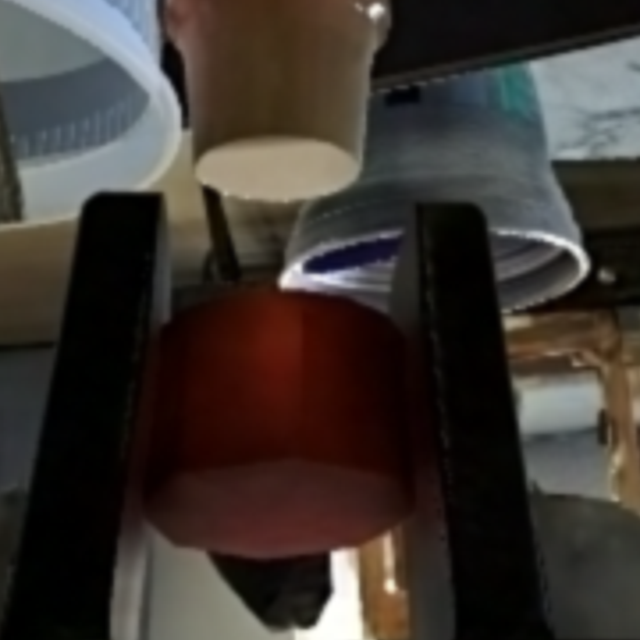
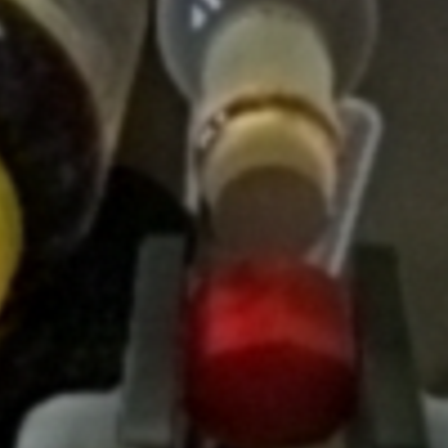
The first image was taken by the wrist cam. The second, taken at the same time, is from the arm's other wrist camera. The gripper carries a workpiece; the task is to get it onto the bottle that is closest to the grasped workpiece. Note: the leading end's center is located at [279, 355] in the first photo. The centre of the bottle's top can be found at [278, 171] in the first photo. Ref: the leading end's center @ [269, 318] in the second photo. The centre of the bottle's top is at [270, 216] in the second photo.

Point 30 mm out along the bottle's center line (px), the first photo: [274, 464]
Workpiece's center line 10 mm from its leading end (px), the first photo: [278, 459]
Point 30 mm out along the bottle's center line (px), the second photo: [273, 329]
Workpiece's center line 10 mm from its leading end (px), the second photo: [270, 374]
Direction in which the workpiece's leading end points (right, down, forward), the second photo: [0.01, -0.71, 0.70]
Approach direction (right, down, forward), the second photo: [0.01, -0.53, 0.85]
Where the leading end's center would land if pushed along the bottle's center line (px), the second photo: [267, 242]
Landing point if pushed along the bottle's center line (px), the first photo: [281, 153]
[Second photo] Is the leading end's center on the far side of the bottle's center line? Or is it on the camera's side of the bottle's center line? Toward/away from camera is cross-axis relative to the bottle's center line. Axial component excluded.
Far side
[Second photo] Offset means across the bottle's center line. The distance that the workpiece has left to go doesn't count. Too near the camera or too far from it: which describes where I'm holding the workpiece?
Too far from it.
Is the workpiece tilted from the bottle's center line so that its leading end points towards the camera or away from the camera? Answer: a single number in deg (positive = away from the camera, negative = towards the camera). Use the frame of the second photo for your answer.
-13.5
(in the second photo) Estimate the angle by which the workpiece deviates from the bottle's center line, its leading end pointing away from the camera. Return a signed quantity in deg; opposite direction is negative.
-13.5
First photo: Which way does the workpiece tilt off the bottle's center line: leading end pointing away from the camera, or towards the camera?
Away
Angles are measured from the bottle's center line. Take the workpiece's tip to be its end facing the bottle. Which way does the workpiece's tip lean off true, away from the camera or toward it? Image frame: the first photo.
Away
